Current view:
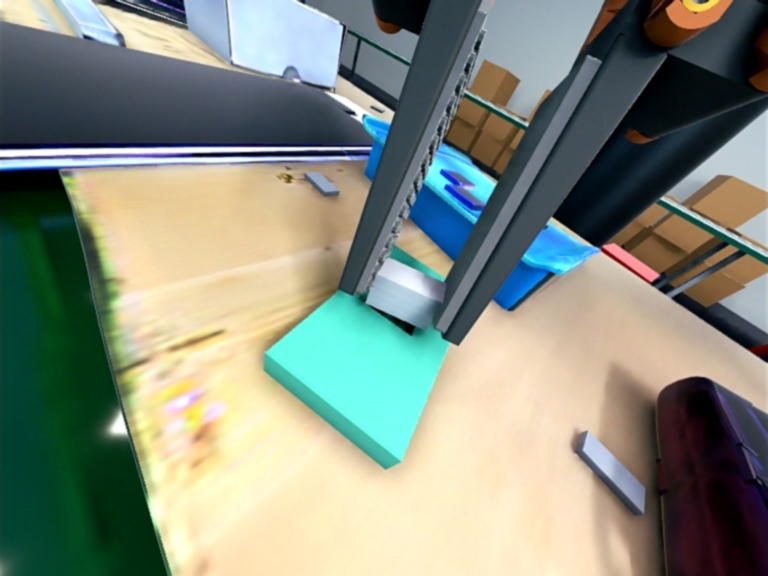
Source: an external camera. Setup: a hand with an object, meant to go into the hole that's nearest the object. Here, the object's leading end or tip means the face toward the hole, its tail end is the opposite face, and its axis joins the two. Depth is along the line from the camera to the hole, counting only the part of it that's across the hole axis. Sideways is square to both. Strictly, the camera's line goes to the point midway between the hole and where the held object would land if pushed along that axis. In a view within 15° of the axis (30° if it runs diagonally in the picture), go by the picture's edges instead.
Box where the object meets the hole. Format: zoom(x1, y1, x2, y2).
zoom(350, 260, 480, 390)
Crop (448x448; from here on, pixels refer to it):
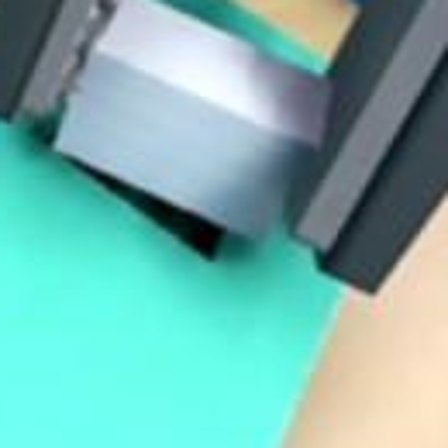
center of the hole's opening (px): (144, 164)
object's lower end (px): (169, 159)
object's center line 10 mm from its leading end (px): (211, 81)
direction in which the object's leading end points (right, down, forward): [-0.31, 0.71, 0.63]
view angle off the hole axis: 46°
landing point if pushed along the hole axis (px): (152, 187)
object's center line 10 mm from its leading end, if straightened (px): (216, 86)
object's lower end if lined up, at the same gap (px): (161, 136)

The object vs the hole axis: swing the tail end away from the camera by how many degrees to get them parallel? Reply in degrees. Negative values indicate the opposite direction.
-2

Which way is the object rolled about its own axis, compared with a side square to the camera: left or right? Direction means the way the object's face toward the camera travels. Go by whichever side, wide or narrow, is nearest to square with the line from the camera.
right

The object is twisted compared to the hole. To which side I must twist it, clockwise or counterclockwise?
Clockwise

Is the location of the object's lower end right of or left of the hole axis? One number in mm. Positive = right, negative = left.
1.8

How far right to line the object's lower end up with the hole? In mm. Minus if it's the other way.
-1.8

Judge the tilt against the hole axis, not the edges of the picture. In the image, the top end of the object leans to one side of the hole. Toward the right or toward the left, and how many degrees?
Toward the left, 3°

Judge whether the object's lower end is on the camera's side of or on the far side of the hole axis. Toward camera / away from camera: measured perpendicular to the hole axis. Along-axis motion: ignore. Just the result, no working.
camera's side

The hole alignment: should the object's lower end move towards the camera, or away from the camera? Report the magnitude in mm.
2.1 mm away
